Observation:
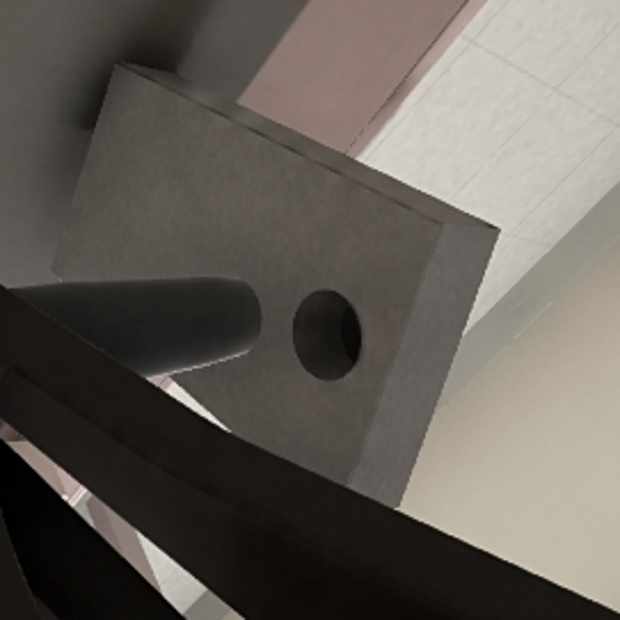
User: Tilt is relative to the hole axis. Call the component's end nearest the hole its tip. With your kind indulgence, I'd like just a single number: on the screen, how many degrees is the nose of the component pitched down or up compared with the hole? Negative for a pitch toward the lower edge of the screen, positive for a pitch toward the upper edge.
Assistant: +3°
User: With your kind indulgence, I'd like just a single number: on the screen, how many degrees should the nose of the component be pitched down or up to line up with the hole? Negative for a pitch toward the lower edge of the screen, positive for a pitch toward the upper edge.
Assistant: -3°
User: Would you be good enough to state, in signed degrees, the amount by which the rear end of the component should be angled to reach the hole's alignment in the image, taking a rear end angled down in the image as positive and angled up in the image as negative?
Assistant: -3°
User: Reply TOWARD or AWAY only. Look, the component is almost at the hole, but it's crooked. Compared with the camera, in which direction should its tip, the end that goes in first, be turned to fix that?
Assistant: TOWARD
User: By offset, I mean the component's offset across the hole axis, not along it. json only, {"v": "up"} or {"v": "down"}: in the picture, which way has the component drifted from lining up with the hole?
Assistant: {"v": "up"}
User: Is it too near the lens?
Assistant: Yes
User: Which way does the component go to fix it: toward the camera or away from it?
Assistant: Away from the camera, 2 mm.
